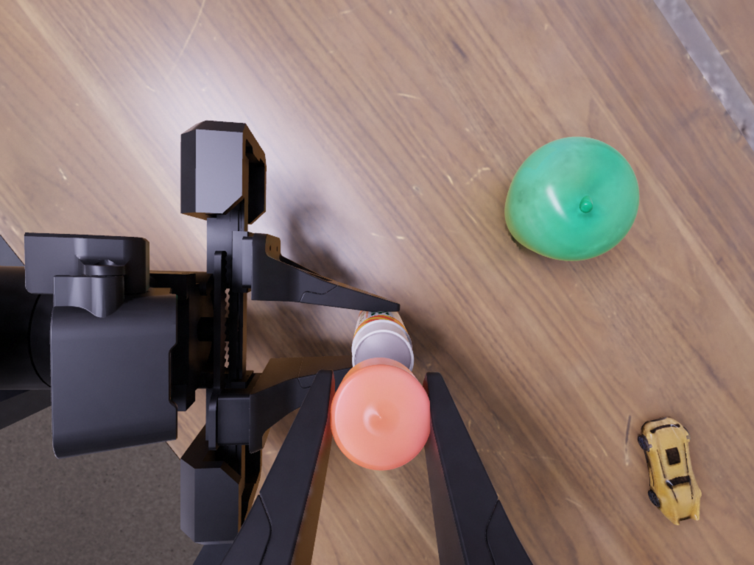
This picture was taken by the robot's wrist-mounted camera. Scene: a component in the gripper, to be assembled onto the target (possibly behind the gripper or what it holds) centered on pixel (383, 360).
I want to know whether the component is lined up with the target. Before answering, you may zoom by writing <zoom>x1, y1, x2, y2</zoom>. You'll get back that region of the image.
<zoom>270, 260, 480, 470</zoom>
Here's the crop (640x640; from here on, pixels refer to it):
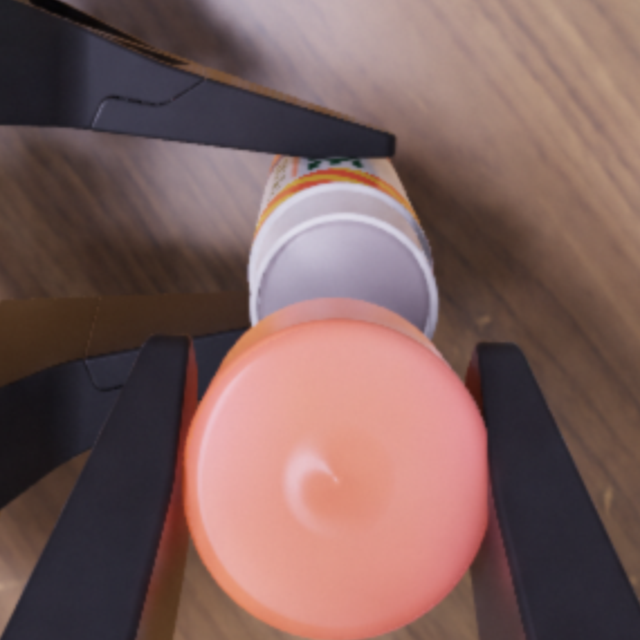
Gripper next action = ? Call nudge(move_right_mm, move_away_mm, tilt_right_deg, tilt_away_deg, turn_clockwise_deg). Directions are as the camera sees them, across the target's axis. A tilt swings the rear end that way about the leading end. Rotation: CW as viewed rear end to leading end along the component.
nudge(2.4, -4.9, -1, 11, 0)
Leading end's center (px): [333, 428]
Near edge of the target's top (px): [336, 212]
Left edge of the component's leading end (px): [204, 440]
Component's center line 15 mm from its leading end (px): [336, 457]
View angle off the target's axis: 16°
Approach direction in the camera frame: [-0.02, -0.07, 1.00]
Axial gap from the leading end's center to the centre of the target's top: 29 mm
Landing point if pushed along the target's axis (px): [328, 344]
